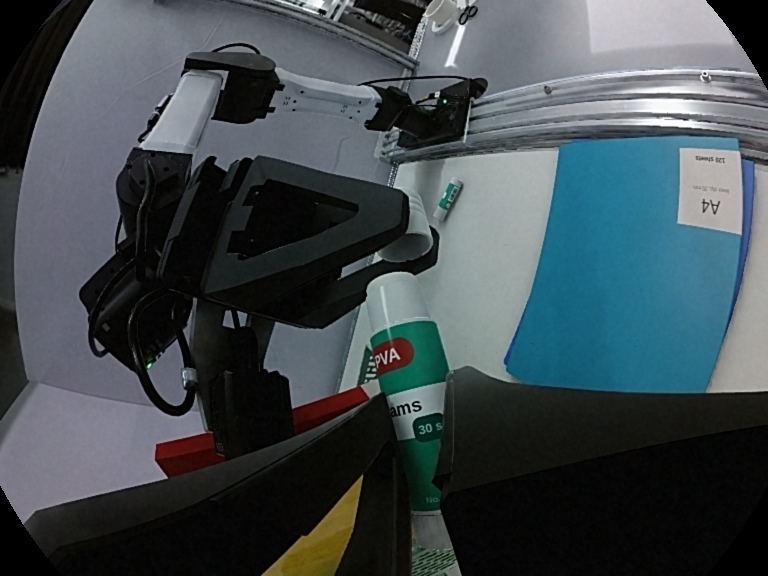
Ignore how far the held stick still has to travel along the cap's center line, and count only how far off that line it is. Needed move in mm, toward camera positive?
-6.1 mm
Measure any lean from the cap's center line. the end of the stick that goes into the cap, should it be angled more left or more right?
right
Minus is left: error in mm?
-6.7 mm
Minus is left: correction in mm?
6.7 mm
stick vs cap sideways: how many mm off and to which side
6.7 mm, left
